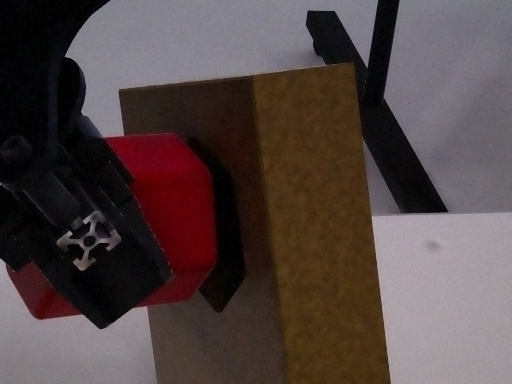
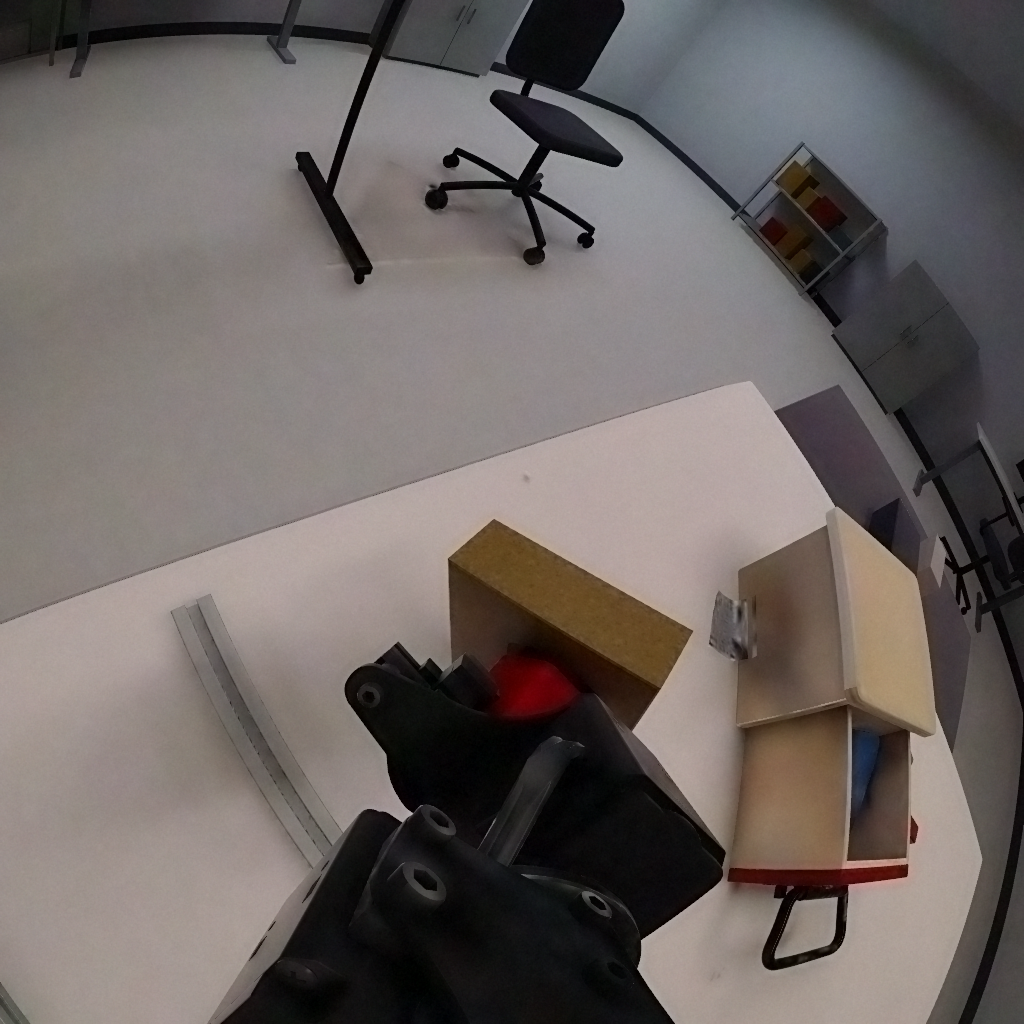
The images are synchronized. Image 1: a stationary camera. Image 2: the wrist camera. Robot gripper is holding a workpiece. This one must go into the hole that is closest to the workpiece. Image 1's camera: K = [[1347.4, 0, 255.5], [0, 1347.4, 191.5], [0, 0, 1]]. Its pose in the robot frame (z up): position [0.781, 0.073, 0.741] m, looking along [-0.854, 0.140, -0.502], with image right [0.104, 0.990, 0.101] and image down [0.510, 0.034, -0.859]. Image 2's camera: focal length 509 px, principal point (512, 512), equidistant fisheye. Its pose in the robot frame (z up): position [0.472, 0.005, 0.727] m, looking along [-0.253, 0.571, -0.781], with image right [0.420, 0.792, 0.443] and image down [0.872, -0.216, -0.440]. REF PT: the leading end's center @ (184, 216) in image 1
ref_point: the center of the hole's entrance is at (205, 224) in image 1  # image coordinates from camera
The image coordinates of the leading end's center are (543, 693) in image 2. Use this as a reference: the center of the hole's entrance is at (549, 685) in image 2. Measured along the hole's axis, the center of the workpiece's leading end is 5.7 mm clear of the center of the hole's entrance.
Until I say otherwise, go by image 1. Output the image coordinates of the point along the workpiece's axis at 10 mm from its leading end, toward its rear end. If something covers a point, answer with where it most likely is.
(148, 219)
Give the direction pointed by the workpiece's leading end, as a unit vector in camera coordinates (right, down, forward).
[0.88, -0.08, 0.47]
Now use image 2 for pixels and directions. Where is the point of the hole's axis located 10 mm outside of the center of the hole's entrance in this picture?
(534, 704)
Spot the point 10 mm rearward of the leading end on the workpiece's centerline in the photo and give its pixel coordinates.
(528, 711)
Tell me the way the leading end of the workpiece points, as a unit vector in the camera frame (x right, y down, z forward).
[0.56, -0.47, 0.68]
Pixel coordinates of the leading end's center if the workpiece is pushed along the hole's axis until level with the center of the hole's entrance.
(551, 682)
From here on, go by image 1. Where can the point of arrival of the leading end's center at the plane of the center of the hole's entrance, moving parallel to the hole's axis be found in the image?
(204, 212)
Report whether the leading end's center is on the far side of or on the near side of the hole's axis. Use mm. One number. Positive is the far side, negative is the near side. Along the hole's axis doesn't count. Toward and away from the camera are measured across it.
-1
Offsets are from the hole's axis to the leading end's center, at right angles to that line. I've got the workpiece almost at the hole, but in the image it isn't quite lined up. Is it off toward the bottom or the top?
top
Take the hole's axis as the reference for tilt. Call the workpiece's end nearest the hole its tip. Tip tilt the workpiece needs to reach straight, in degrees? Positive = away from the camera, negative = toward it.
-2°
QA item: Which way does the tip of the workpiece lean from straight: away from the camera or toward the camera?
The tip leans 2° away from the camera.
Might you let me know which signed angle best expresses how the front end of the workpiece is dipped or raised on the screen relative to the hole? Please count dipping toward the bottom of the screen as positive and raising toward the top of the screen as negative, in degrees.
+4°
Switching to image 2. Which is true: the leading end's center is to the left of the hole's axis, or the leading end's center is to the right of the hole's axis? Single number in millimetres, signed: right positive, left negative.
0
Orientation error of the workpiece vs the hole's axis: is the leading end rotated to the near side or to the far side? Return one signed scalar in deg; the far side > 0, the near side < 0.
5
